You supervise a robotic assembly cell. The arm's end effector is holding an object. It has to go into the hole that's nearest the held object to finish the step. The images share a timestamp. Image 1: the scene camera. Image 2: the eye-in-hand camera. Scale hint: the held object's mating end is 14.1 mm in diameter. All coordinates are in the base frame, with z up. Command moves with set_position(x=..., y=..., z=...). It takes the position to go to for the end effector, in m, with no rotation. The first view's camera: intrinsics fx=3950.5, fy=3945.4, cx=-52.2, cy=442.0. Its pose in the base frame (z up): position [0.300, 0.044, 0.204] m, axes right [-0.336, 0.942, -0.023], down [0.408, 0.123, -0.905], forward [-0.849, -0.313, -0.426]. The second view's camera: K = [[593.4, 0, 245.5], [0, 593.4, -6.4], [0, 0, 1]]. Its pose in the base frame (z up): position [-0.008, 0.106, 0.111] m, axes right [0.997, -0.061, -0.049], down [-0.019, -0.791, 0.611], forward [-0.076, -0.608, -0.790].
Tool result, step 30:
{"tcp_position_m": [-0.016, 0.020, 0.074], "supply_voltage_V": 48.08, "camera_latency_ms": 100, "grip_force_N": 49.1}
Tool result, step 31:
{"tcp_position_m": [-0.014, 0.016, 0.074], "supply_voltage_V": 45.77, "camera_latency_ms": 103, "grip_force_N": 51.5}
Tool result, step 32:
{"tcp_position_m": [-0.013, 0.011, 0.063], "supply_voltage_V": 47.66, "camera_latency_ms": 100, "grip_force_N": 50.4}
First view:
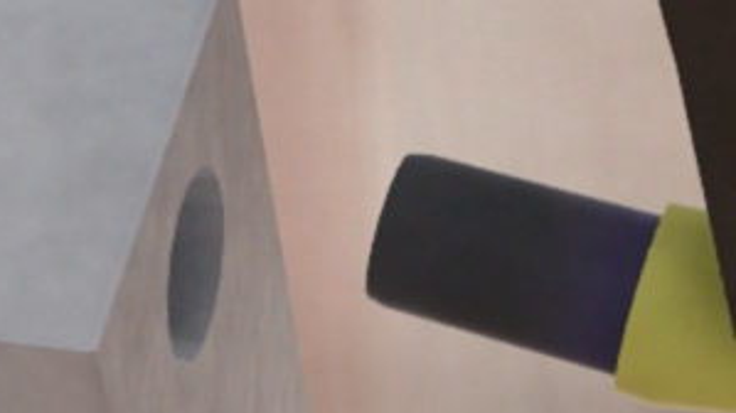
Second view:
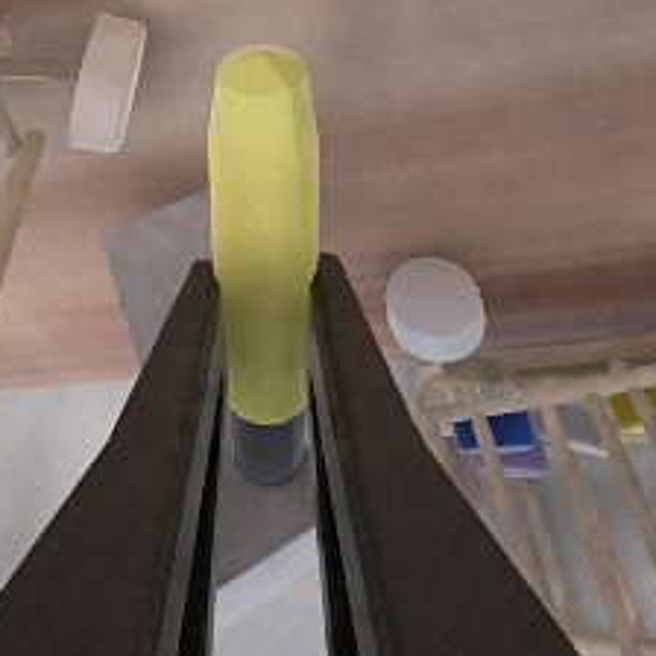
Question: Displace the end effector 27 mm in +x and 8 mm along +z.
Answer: set_position(x=0.014, y=0.011, z=0.071)
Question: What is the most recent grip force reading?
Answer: 50.4 N
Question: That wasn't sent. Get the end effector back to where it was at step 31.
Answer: set_position(x=-0.014, y=0.016, z=0.074)
